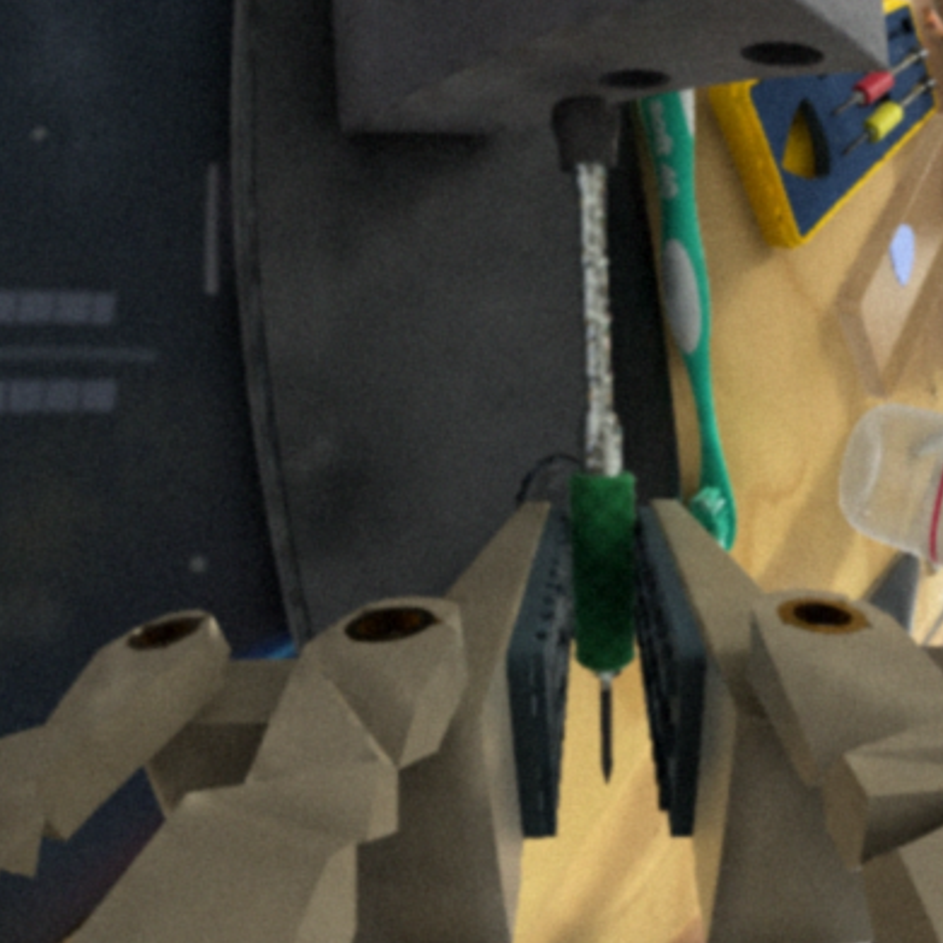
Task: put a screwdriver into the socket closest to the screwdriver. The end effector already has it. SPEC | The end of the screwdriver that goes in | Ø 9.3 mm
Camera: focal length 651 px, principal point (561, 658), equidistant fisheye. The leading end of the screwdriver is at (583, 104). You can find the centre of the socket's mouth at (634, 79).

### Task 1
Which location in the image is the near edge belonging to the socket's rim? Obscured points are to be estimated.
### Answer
(635, 69)
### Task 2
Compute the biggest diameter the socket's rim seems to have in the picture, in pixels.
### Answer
73
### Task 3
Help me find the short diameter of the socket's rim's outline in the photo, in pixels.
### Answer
19
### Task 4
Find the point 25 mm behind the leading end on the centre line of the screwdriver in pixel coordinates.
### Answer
(592, 269)
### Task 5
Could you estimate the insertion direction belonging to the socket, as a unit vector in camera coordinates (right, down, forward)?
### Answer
[-0.05, -0.83, -0.56]
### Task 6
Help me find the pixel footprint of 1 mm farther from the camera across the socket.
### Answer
1.8
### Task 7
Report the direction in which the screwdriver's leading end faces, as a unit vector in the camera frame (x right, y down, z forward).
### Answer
[-0.05, -0.89, -0.46]
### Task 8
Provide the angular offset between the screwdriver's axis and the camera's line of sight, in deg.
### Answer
69
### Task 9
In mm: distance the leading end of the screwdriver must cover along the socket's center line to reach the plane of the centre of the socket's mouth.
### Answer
4.6 mm
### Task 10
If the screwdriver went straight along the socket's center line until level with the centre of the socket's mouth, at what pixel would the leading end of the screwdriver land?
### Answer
(582, 75)
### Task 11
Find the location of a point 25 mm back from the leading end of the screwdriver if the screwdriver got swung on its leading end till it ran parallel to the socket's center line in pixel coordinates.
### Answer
(592, 270)
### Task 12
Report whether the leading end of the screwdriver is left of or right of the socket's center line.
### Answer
left
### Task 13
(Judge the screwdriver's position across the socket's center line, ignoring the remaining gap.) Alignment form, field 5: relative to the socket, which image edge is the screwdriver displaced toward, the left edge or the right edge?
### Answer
Left edge
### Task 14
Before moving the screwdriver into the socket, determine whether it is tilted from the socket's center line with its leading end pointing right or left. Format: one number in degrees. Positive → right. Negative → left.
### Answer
0
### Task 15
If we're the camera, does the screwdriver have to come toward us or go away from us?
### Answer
away from us
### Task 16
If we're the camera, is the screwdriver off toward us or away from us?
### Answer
toward us
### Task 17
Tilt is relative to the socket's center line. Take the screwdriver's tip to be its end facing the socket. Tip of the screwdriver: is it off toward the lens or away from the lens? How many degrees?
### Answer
Away from the lens, 7°
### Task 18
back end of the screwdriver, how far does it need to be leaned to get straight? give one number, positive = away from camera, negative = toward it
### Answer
+7°
